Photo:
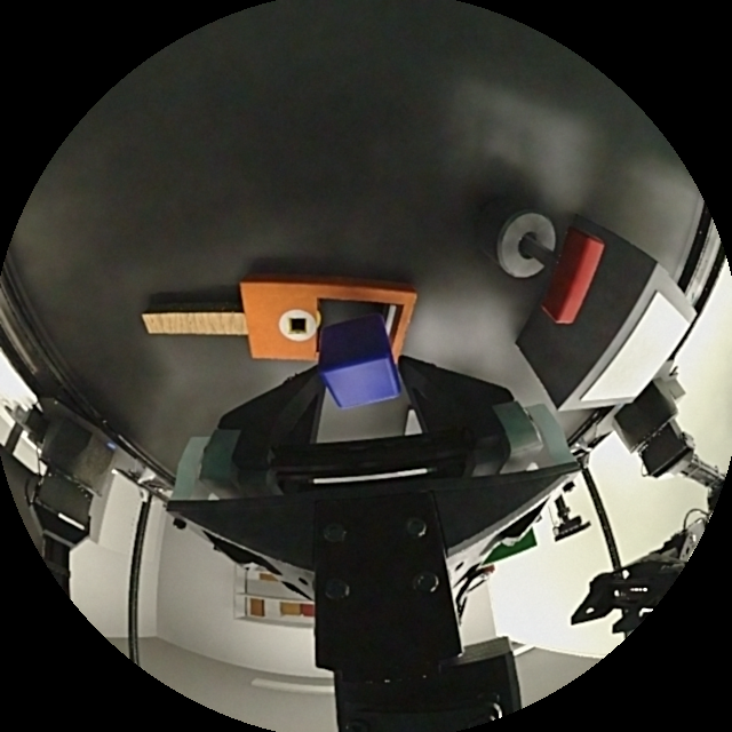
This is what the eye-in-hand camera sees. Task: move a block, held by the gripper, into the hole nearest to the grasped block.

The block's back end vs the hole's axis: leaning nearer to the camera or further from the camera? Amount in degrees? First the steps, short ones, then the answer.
If it were straight, the block would be seen about 39° from end-on
It's seen about 38° from end-on
Its back end leans 39 - 38 = 1° nearer to the camera, so its leading end points further from the camera
=> Nearer, 1 deg

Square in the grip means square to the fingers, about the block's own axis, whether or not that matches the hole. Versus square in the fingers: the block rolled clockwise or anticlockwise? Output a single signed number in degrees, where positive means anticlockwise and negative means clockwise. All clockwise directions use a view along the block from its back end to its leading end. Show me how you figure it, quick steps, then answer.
Across its leading end, its midline runs from (330, 347) to (386, 333)
Square in the fingers, that would run from (329, 343) to (386, 337)
So it's rolled about 11° anticlockwise
=> 11

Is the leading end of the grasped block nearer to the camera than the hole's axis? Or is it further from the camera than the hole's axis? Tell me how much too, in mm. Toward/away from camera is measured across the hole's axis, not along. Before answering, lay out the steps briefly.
Leading end at (357, 340), hole at (357, 329)
Gap along the axis ≈ 5.2 mm
Pushed straight in, it lands at (357, 335)
Its miss has a component of 6.7 px further from the camera
Scale that way ≈ 1.16 px/mm
Offset = 6.7 / 1.16 = 5.8 mm
=> Further, 5.8 mm

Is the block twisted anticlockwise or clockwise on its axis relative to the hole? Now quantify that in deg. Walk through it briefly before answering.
Across its leading end, its midline runs from (330, 347) to (386, 333)
Matched to the hole, that would run from (328, 339) to (386, 342)
So it's rolled about 22° anticlockwise
=> Anticlockwise, 22 deg

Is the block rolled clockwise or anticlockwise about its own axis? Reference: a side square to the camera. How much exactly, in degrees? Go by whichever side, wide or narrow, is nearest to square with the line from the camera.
Anticlockwise, 11 deg
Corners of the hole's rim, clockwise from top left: (317, 297), (403, 304), (390, 355), (315, 351)
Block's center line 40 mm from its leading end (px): (362, 384)
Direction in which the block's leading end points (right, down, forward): [-0.09, -0.69, 0.72]
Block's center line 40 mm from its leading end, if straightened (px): (362, 385)
